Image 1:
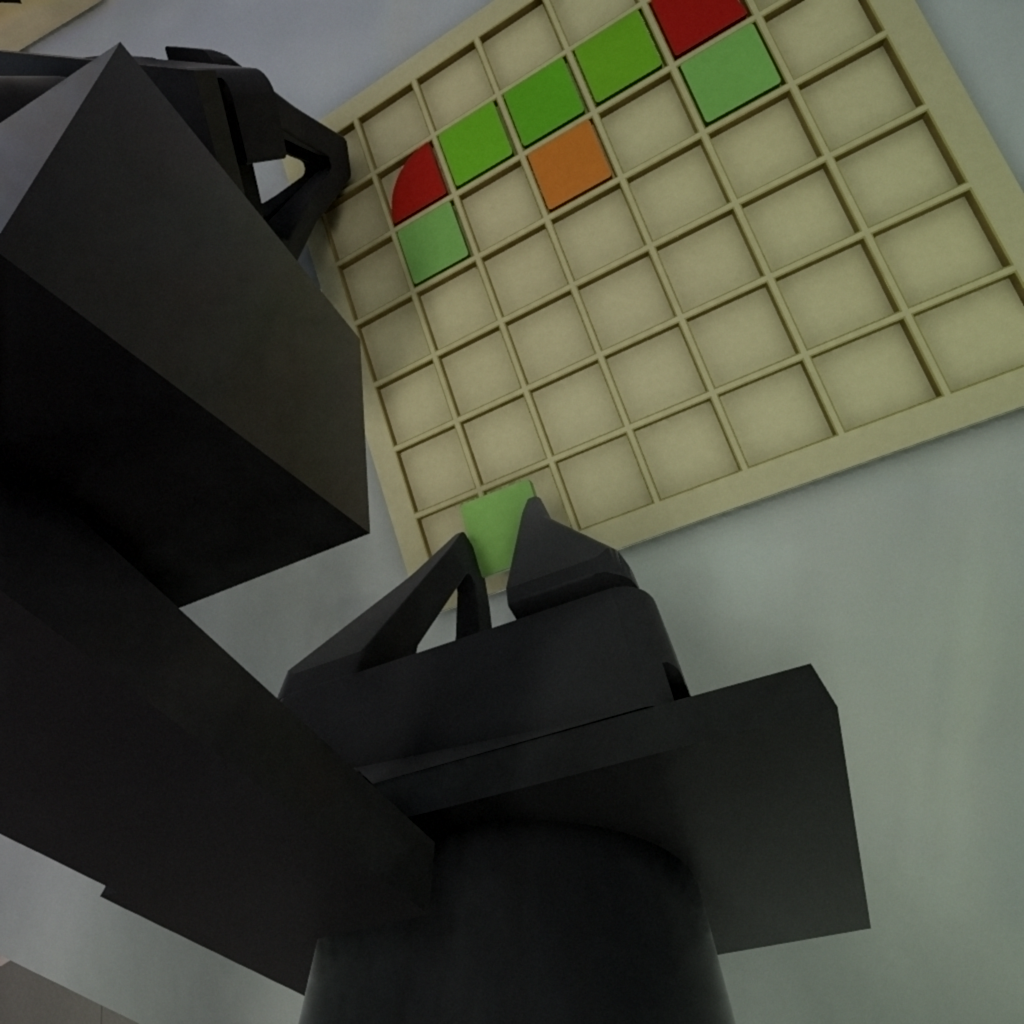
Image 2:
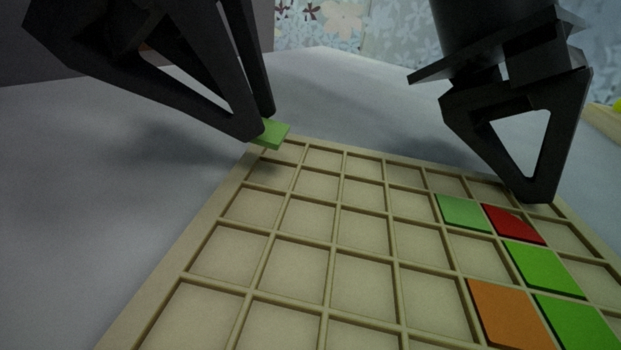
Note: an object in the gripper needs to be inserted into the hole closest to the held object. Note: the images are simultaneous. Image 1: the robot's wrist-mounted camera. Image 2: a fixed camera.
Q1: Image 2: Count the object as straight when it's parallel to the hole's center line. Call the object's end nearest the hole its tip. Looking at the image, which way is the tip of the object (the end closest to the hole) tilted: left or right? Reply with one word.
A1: left

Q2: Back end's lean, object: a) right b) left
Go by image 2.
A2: a

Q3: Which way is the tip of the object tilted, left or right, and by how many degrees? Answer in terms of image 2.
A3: Left, 6 degrees

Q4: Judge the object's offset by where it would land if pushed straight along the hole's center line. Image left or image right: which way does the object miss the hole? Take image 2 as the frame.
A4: Image left

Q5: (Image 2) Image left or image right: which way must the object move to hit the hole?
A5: Image right

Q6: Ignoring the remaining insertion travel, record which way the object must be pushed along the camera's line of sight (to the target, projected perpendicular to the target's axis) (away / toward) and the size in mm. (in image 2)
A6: Toward, 3.9 mm

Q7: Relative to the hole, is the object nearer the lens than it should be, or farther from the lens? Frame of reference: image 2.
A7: Farther
